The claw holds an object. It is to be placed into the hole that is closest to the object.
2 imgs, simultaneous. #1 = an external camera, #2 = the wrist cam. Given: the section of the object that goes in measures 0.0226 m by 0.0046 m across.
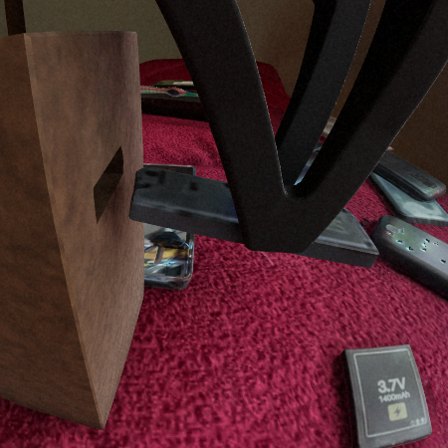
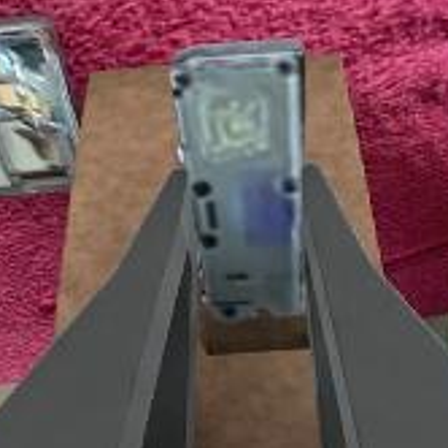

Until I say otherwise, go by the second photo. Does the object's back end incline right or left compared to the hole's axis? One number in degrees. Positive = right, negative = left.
0

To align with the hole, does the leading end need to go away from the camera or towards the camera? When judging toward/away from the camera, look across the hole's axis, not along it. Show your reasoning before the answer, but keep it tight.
The second photo: leading end at (256, 314), hole at (259, 334)
The first photo: leading end at (131, 187), hole at (111, 178)
Let g be the gap along the axis, d the offset away from the second photo's camera, and s the offset to the right in the second photo
s ≈ -0.3 mm
In the second photo it looks 4.5 mm out along the axis: 0.48 g + 0.88 d = 4.5
In the first photo it looks 5.1 mm out along the axis: 0.97 g + 0.12 d - 0.23 s = 5.1
Solving: g = 4.9 mm, d = 2.4 mm
Answer: Towards

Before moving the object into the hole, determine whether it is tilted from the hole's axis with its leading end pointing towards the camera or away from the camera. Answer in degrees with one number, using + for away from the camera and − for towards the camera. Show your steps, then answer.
If it were straight, the object would be seen about 30° from end-on
It's seen about 39° from end-on
Its back end leans 39 - 30 = 9° away from the camera, so its leading end points towards the camera
Answer: -9

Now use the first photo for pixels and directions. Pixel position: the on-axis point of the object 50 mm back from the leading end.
(316, 225)

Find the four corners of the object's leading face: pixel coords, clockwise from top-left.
(138, 165), (136, 180), (122, 214), (124, 197)

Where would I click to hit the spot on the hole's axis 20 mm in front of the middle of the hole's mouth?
(193, 183)

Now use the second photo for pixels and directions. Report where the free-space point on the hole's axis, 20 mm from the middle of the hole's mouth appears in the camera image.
(255, 286)

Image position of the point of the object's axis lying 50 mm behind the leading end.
(239, 129)

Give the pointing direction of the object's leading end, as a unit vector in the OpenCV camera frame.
[0.04, 0.74, 0.67]

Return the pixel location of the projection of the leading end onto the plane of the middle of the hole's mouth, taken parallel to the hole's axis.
(256, 325)

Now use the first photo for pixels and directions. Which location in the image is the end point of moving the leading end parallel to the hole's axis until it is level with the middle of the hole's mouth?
(112, 186)

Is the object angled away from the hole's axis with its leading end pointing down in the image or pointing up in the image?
Up

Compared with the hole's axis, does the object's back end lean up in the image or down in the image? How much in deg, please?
Down, 8°
